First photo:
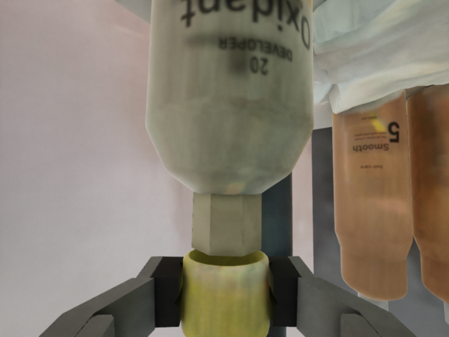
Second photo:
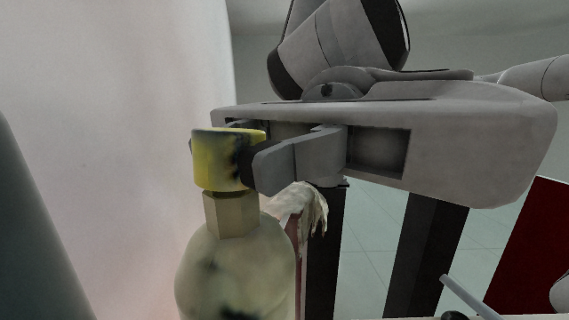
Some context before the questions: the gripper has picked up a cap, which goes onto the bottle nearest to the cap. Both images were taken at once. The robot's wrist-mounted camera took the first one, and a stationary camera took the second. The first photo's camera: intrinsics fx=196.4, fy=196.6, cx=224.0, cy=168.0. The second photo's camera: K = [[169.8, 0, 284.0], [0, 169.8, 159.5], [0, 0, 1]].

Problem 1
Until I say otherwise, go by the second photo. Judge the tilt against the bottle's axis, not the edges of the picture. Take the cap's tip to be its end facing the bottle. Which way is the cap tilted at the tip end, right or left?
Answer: Left

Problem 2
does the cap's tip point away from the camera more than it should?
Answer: no

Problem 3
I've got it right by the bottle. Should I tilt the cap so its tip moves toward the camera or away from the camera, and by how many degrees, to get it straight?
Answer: Tip away from the camera, 2°

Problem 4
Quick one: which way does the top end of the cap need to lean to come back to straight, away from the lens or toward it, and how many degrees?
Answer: Toward the lens, 2°
